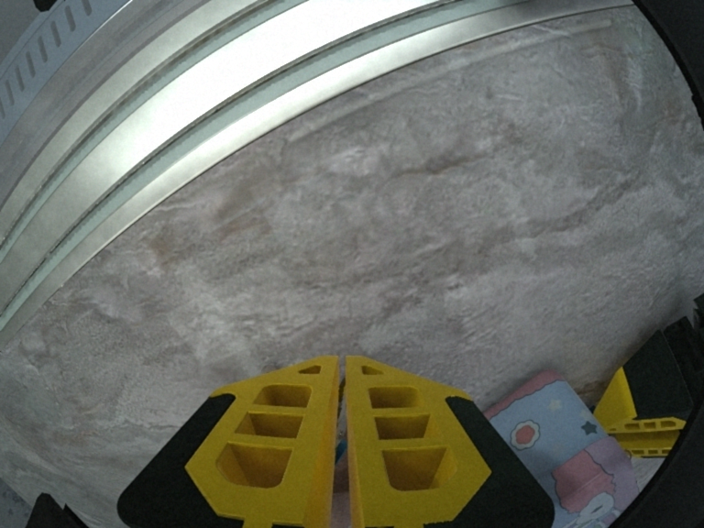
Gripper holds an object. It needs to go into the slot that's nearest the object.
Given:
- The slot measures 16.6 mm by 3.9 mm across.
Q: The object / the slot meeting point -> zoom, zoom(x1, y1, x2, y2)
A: zoom(250, 350, 400, 500)
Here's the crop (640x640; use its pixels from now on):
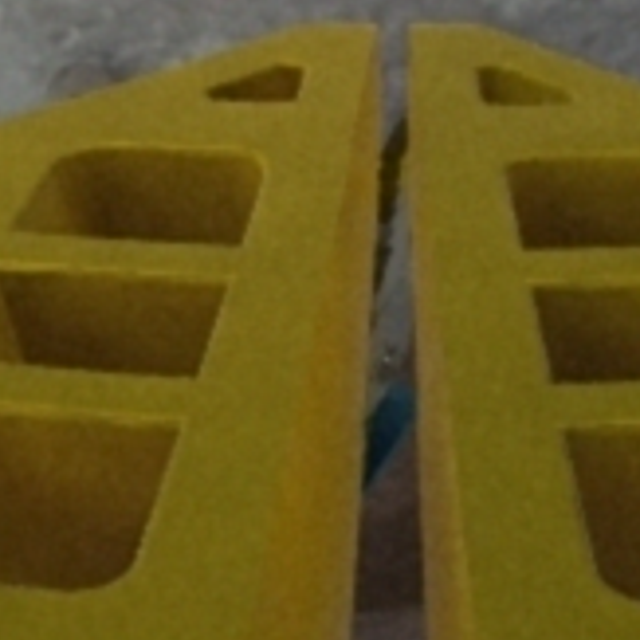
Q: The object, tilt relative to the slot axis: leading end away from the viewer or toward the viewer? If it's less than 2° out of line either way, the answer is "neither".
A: neither
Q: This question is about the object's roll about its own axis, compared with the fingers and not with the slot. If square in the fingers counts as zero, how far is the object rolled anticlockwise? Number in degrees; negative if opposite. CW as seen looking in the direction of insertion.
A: -25
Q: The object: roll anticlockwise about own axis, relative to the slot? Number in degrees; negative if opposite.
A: 0
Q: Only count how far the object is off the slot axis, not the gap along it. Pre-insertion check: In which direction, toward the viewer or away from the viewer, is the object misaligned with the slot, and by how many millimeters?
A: Away from the viewer, 3 mm
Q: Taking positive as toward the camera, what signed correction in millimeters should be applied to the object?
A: +3 mm
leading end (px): (368, 397)
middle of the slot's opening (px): (355, 463)
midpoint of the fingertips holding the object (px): (393, 84)
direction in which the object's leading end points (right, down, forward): [-0.11, 0.92, 0.37]
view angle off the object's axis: 38°
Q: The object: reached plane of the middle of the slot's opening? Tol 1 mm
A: no
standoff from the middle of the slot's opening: 6 mm
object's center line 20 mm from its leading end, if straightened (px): (395, 233)
